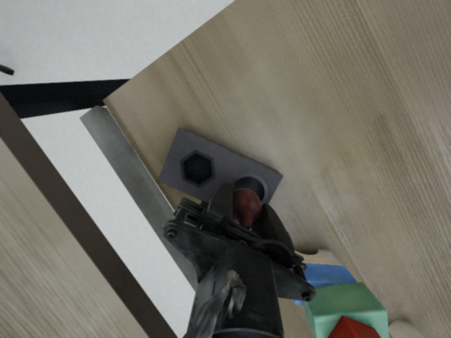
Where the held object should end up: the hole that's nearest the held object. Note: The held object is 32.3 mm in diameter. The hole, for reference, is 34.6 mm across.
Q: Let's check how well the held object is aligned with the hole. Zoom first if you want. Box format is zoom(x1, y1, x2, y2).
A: zoom(200, 150, 300, 250)
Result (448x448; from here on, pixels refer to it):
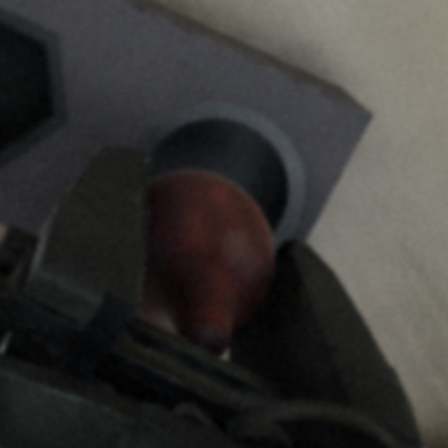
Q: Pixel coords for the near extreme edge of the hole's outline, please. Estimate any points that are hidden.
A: (209, 118)
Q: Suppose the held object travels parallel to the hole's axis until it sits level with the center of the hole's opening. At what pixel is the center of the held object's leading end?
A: (187, 196)
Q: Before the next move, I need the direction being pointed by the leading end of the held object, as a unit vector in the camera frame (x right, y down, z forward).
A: [0.02, -0.30, 0.95]
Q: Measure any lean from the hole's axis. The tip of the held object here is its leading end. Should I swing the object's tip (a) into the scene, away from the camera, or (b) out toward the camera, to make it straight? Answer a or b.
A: a
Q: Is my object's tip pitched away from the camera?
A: No.
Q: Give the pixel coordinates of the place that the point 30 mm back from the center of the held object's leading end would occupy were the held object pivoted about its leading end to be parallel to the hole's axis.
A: (189, 290)
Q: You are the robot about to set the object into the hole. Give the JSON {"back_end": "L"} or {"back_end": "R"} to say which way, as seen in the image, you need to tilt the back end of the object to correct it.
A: {"back_end": "L"}
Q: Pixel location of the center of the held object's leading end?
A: (187, 231)
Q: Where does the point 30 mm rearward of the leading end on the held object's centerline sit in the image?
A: (200, 312)
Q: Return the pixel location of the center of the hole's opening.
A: (214, 189)
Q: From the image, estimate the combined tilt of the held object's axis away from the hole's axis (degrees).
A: 9°
